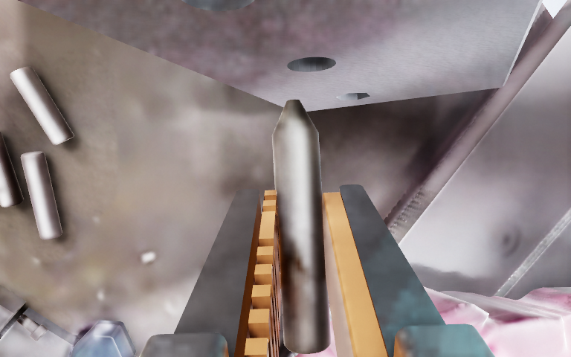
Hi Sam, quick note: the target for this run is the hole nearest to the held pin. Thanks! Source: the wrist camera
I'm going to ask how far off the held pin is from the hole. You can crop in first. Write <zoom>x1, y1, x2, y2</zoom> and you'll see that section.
<zoom>140, 20, 390, 270</zoom>
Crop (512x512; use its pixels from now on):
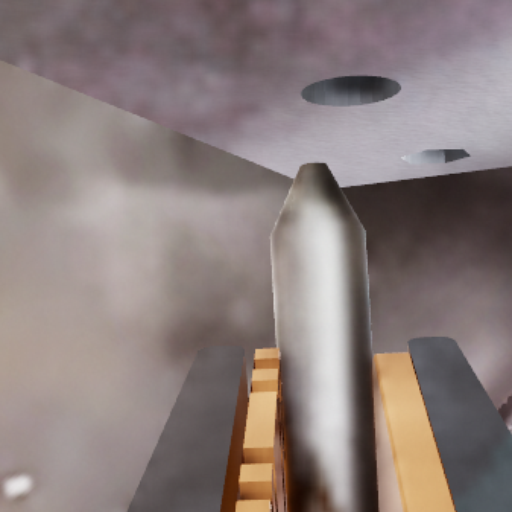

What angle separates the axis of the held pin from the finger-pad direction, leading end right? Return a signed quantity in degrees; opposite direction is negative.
-1

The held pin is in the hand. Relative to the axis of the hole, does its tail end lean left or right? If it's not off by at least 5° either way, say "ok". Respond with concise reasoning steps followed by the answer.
Leading end at x=313, y=165
20 mm back along its center line: x=327, y=392
If it were straight, that would be at x=323, y=392
The difference has a component of 3.3 px right
At about 11.4 px/mm, that's 3.3 / 11.4 = 0.3 mm
Its tail end leans asin(0.3 / 20) = 1° that way, so its leading end points left
Final answer: ok

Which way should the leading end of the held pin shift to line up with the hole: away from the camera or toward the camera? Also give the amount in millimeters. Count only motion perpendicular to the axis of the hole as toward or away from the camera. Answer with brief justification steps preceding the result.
Leading end at x=313, y=165, hole at x=350, y=91
Gap along the axis ≈ 7.0 mm
Pushed straight in, it lands at x=309, y=86
Its miss has a component of 8.0 px toward the camera
Scale that way ≈ 3.37 px/mm
Offset = 8.0 / 3.37 = 2.4 mm
Final answer: 2.4 mm away
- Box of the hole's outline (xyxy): [300, 75, 401, 106]
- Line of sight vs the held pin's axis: 77°
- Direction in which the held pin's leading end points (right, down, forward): [-0.06, -1.00, 0.03]
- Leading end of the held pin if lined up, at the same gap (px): x=354, y=168
